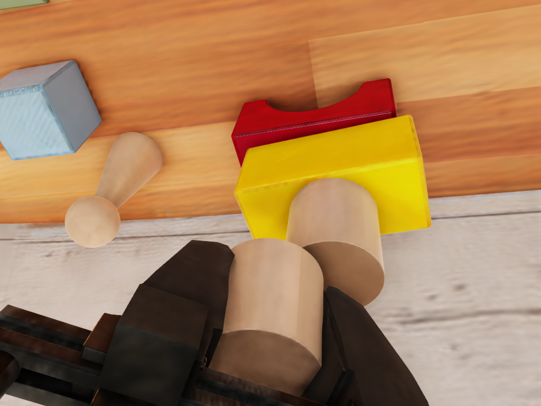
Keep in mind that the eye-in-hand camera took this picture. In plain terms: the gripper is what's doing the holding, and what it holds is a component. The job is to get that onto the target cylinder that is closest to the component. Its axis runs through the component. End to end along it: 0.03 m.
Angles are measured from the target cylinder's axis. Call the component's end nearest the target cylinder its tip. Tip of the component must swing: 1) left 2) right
2
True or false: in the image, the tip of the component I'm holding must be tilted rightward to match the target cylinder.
True
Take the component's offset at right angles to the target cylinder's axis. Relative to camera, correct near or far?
Far
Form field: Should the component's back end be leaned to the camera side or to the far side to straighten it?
The back end should be leaned 3° to the far side.
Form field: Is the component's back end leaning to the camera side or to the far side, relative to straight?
The back end leans 3° to the camera side.
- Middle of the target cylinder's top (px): (332, 279)
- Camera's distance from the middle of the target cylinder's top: 13.5 cm
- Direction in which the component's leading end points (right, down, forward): [0.10, -0.56, 0.82]
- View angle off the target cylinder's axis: 46 degrees
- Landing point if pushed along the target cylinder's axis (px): (272, 269)
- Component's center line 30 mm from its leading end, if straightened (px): (253, 376)
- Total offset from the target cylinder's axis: 17.0 mm
